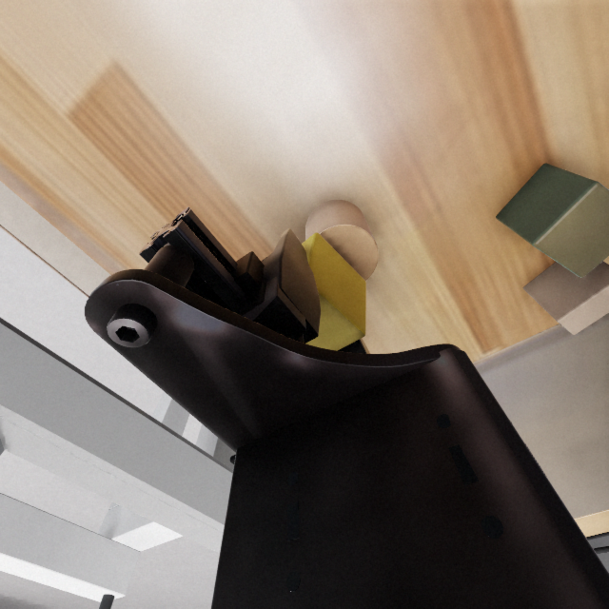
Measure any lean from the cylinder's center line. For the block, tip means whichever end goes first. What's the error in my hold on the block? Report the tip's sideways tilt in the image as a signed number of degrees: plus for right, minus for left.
9.5°
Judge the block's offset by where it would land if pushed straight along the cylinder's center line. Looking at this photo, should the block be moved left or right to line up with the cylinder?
It should be moved right.
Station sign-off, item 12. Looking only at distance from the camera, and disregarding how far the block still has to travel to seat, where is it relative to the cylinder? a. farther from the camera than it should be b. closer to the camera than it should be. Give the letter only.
a
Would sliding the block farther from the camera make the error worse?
Yes
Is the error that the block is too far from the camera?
Yes
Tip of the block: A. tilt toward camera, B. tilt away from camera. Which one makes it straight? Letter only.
B
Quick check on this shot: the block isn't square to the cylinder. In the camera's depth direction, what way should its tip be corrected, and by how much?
Away from the camera, 4.3°
